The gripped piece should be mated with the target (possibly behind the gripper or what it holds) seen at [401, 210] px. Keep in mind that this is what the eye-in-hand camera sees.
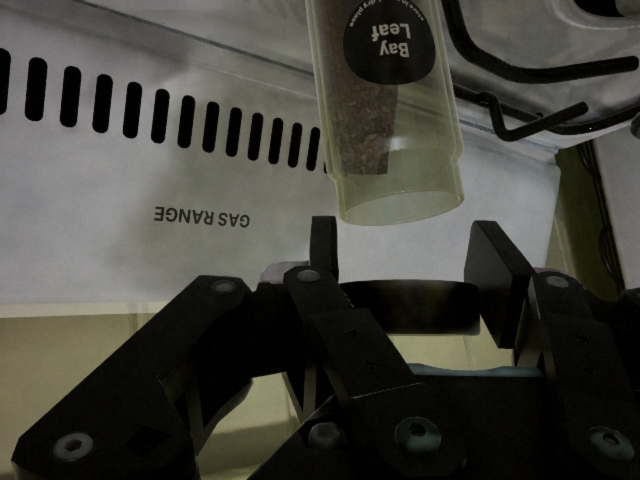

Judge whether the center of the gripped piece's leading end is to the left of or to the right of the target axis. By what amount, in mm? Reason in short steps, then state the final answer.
Leading end at (402, 287), target at (401, 210)
Gap along the axis ≈ 23.1 mm
Pushed straight on, it lands at (391, 212)
Its miss has a component of 10.6 px to the left
Scale that way ≈ 3.32 px/mm
Offset = 10.6 / 3.32 = 3.2 mm
So: 3.2 mm left

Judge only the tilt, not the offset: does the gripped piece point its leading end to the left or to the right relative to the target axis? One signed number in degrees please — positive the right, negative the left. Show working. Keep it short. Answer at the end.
Leading end at (402, 287)
10 mm back along its center line: (402, 321)
If it were straight, that would be at (407, 320)
The difference has a component of 4.4 px to the left
At about 3.44 px/mm, that's 4.4 / 3.44 = 1.3 mm
Its tail end leans asin(1.3 / 10) = 7° that way, so its leading end points to the right
So: 7
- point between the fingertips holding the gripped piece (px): (398, 245)
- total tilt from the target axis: 7°
